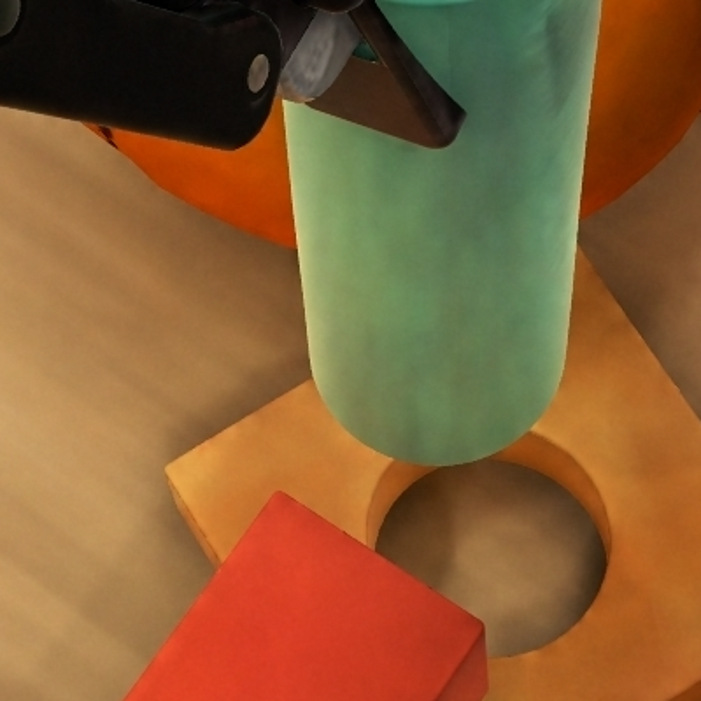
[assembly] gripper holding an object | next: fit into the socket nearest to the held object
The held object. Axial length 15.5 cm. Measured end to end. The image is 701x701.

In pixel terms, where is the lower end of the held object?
(437, 347)
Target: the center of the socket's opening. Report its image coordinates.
(486, 538)
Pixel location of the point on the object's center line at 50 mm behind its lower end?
(438, 216)
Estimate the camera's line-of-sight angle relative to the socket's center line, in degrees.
16 degrees
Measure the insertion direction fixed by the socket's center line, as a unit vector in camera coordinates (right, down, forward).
[0.08, 0.30, 0.95]
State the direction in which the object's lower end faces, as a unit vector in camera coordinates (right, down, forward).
[0.05, 0.33, 0.94]
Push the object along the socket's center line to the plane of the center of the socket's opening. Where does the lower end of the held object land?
(447, 446)
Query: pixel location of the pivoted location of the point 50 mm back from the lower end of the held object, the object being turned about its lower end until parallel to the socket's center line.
(425, 226)
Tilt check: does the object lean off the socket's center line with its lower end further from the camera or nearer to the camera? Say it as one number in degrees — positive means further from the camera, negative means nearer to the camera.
-1
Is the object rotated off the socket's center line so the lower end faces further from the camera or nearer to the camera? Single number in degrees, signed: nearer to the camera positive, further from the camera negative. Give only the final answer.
1
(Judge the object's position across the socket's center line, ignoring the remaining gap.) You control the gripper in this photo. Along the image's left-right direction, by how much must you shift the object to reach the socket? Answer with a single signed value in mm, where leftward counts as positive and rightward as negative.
-4.9 mm
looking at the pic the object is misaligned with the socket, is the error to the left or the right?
to the left
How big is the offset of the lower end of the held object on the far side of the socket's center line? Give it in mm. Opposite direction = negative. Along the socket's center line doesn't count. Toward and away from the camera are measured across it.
15.6
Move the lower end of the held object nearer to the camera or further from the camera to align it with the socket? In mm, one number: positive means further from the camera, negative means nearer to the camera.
-15.6
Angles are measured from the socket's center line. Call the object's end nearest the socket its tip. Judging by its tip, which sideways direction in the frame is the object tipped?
Left
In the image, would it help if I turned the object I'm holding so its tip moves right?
Yes
